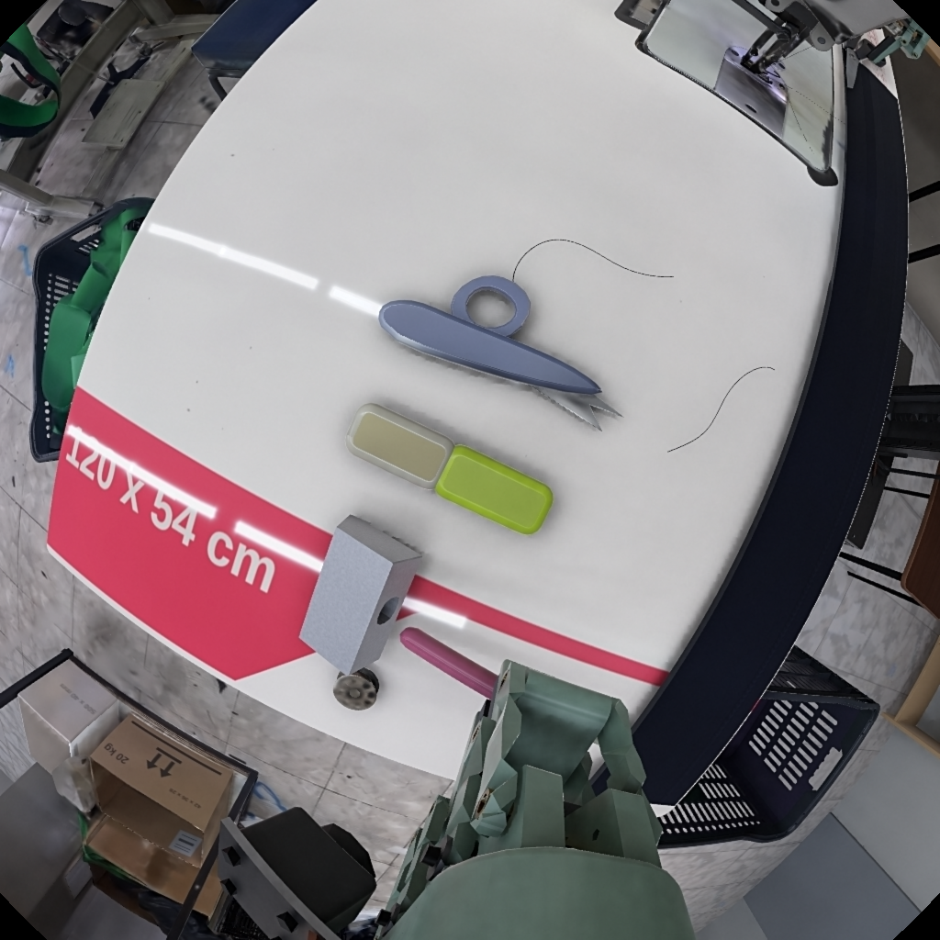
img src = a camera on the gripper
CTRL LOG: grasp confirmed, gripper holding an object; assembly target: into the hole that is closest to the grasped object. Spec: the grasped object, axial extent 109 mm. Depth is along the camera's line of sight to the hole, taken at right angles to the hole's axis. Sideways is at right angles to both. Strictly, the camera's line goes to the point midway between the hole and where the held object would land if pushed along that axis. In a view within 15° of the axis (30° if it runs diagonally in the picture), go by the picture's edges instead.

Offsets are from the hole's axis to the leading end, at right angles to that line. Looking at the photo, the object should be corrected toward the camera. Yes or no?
No
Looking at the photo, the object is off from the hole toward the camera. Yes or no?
Yes
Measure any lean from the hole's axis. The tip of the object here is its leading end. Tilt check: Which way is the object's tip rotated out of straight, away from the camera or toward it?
The tip is rotated 7.1° away from the camera.
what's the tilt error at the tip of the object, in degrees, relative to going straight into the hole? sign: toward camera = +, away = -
-7.1°
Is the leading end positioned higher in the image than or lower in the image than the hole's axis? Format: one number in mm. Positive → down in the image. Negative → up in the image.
4.3
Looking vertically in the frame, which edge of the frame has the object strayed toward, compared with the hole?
The bottom edge
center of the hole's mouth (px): [388, 610]
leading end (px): [403, 631]
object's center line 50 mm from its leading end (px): [497, 688]
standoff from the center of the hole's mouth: 13.4 mm
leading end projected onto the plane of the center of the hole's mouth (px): [380, 616]
